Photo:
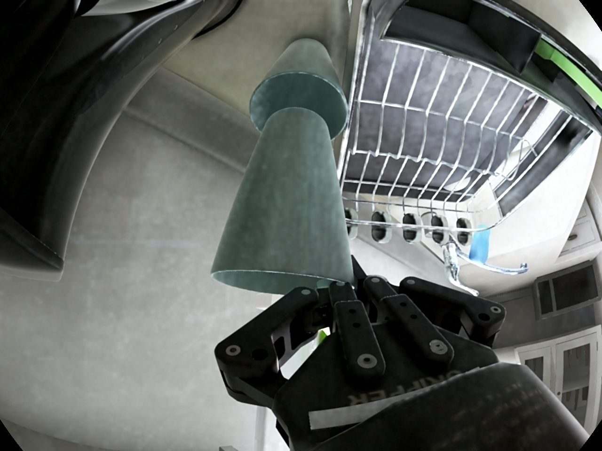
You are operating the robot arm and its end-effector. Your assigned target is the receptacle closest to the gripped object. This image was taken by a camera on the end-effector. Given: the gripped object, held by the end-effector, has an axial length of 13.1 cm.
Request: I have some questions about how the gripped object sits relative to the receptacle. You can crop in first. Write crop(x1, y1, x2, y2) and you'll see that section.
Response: crop(80, 30, 440, 390)
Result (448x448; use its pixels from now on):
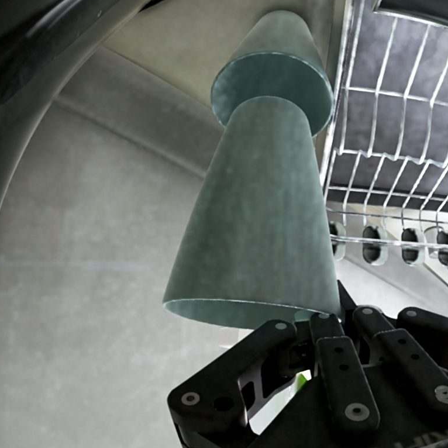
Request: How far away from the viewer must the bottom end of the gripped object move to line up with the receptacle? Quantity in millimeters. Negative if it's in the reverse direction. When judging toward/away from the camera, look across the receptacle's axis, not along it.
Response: -4.3
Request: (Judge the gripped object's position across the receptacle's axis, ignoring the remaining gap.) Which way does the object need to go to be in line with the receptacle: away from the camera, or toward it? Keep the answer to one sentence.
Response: It needs to go toward the camera.
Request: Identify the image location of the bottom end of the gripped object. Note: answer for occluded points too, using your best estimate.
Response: [269, 123]
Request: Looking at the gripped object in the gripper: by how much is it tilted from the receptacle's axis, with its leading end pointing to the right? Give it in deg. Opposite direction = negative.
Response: -1
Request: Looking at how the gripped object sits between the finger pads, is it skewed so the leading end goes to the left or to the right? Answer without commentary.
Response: Right
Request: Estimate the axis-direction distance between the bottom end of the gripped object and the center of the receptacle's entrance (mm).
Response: 15.6 mm
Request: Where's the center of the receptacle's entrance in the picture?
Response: [271, 104]
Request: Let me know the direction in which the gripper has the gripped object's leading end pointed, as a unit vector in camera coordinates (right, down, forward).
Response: [0.07, -0.92, 0.39]
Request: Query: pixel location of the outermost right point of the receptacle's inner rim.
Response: [329, 114]
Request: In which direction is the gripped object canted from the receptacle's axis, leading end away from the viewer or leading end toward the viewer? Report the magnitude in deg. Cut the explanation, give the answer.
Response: Toward, 4°
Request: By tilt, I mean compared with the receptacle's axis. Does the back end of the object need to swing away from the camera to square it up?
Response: No
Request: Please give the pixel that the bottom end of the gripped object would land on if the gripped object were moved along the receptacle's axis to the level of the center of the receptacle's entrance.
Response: [271, 109]
